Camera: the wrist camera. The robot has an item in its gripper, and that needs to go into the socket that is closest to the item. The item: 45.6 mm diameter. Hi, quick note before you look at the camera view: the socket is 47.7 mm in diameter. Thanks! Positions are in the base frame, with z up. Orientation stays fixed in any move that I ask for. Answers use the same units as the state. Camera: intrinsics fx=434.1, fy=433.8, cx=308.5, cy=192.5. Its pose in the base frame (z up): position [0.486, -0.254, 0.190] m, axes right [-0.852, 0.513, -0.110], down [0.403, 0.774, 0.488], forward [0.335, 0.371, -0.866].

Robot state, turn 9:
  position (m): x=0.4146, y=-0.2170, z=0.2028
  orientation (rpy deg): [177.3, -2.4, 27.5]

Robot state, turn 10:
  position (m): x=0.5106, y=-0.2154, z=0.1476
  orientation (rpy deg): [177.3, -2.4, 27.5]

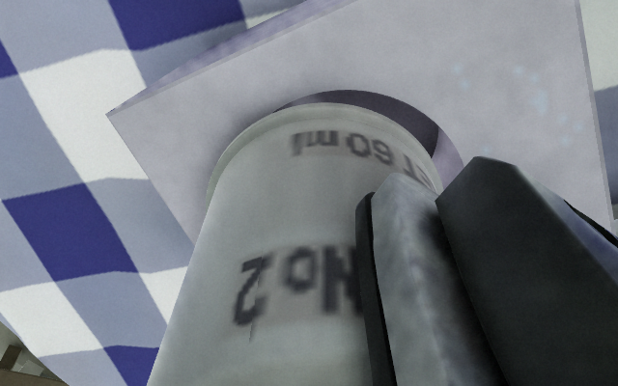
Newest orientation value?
[177.3, -2.4, 27.5]
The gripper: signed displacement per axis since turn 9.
x=0.0960, y=0.0016, z=-0.0552
